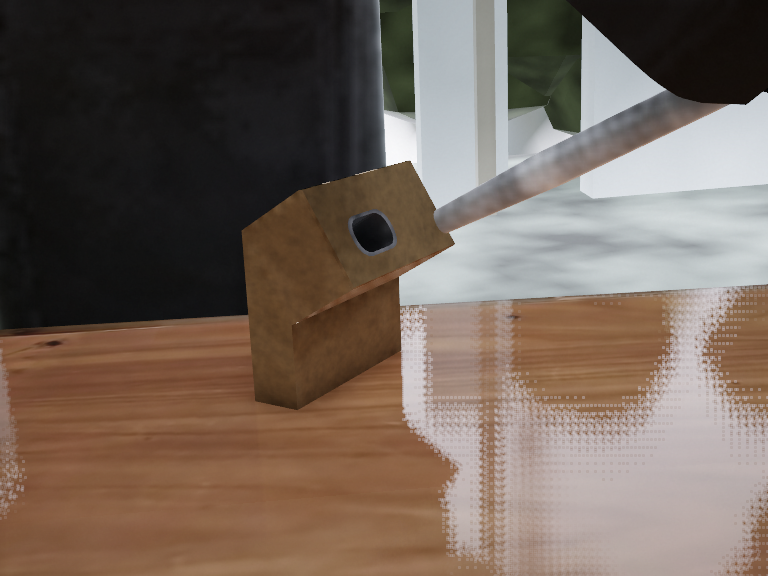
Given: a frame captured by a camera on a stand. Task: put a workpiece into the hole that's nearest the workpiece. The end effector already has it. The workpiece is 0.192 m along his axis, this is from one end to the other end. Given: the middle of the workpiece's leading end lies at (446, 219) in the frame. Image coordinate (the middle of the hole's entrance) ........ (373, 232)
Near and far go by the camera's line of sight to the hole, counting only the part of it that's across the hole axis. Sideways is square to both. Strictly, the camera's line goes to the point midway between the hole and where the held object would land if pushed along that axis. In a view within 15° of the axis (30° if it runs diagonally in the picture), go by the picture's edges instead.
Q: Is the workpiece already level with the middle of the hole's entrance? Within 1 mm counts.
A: no
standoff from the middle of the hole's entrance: 16 mm
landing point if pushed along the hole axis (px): (397, 248)
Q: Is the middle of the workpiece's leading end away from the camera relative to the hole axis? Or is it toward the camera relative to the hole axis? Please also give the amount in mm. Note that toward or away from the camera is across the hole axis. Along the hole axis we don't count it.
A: away, 5 mm
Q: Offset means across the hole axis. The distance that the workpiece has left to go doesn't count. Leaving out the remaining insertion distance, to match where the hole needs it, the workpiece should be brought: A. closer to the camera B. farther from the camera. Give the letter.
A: A
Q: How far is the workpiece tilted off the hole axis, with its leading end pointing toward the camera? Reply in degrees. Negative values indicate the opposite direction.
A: -5
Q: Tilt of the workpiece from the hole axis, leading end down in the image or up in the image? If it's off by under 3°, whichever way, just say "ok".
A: up
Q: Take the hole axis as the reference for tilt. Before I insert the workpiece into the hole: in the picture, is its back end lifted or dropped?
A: Dropped
